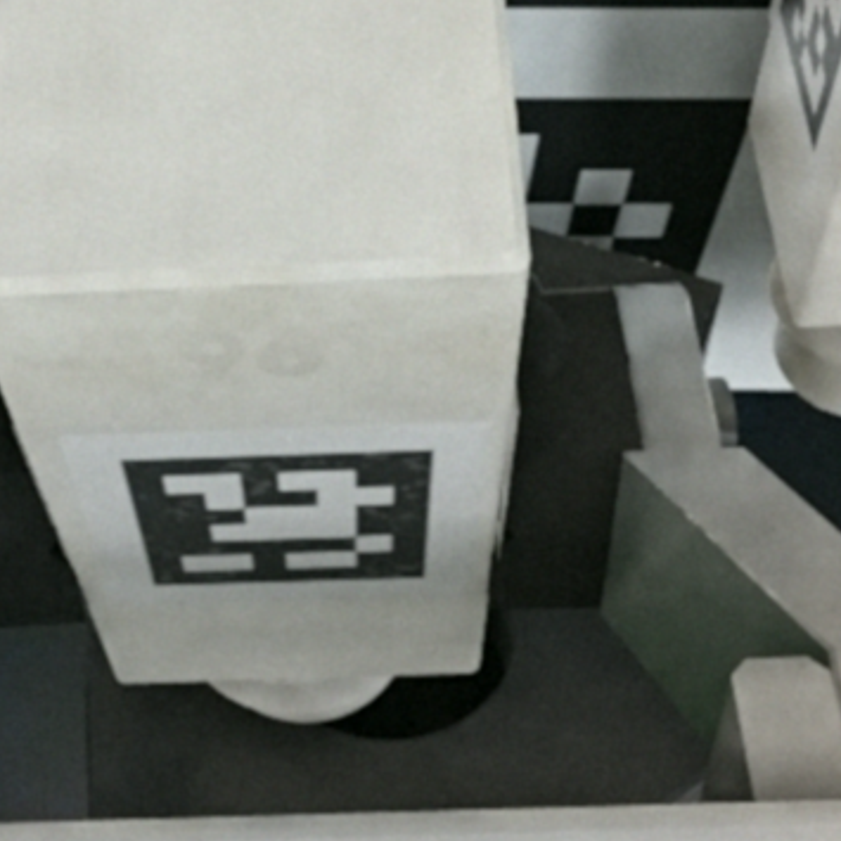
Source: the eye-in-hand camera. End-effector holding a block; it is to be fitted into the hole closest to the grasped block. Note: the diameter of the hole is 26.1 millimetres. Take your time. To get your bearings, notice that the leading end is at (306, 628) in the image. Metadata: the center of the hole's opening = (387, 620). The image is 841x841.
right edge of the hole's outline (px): (516, 612)
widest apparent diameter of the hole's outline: 258 px
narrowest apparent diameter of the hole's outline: 228 px
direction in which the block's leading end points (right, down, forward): [0.07, 0.47, 0.88]
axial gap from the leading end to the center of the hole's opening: 3 mm
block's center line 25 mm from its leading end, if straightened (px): (292, 497)
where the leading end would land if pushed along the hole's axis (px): (308, 641)
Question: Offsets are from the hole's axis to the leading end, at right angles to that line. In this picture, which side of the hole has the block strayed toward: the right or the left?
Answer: It has strayed toward the left.
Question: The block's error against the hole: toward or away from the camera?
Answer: Toward
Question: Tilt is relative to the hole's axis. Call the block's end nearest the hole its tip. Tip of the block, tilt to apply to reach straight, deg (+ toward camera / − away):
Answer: 5°
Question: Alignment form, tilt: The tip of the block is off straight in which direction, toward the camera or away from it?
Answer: The tip is off straight by 5° away from the camera.
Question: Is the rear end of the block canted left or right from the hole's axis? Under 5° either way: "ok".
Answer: ok
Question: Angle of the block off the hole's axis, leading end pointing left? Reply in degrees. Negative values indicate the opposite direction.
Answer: 0
